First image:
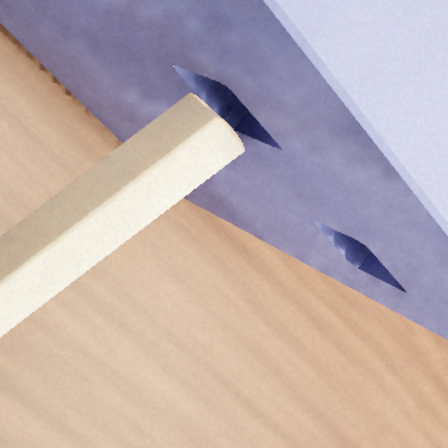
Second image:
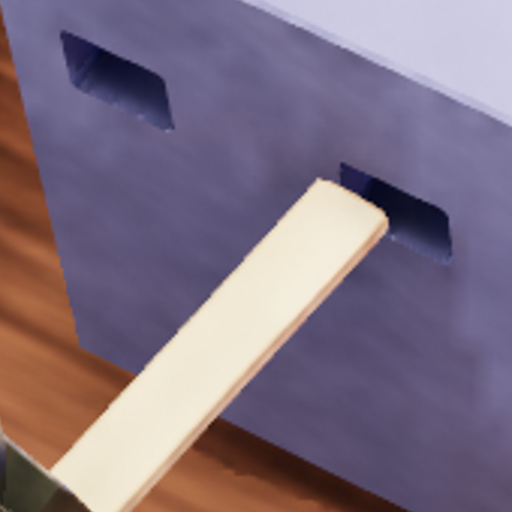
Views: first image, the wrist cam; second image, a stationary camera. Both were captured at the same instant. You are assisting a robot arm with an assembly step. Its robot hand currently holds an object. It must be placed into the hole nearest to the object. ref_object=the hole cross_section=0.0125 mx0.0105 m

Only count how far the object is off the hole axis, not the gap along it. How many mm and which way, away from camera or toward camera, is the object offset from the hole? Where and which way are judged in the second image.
3 mm toward the camera.
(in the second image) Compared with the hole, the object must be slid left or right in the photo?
Right
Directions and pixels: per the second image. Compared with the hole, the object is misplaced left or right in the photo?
Left
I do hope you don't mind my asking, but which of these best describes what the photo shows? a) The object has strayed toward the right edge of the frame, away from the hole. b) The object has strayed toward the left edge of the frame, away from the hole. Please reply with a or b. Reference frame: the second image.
b
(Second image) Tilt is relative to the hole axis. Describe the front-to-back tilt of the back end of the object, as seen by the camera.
Leaning away from the camera
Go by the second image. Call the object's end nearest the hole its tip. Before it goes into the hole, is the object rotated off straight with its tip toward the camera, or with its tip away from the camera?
It's rotated with its tip toward the camera.
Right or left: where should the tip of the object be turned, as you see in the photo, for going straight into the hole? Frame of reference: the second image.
left
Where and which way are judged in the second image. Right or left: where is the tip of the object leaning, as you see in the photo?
right
